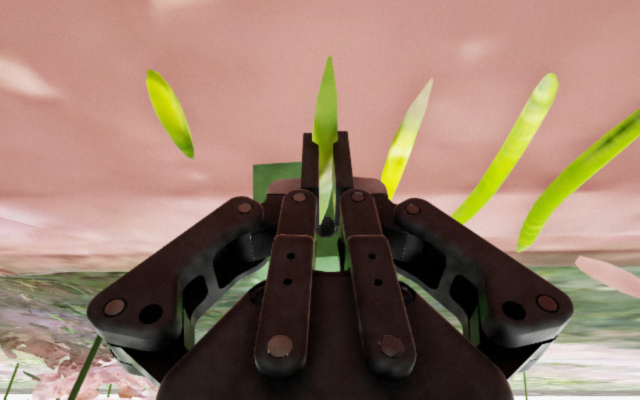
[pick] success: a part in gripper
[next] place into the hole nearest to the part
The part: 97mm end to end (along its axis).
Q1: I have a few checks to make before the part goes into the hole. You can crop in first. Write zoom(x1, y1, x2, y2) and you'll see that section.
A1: zoom(270, 160, 370, 260)
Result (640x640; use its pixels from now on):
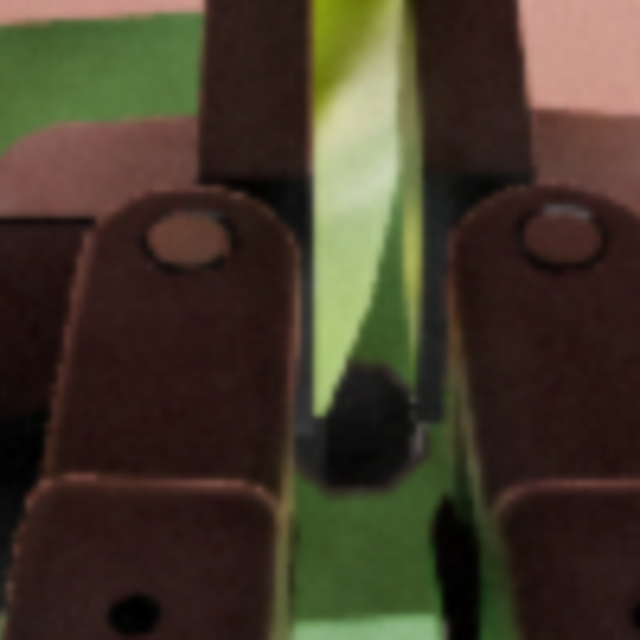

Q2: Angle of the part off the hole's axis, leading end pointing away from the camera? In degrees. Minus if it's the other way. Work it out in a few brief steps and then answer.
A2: If it were straight, the part would be seen about 25° from end-on
It's seen about 37° from end-on
Its back end leans 37 - 25 = 12° away from the camera, so its leading end points towards the camera
Final answer: -12

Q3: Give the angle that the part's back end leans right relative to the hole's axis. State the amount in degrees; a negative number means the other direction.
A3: +1
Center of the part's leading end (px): [317, 412]
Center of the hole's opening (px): [353, 427]
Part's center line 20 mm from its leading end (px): [326, 257]
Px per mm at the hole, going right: 11.9
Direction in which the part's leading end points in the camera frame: [-0.03, 0.65, 0.76]
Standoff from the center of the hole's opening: 1.9 mm
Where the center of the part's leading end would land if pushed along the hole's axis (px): [317, 422]
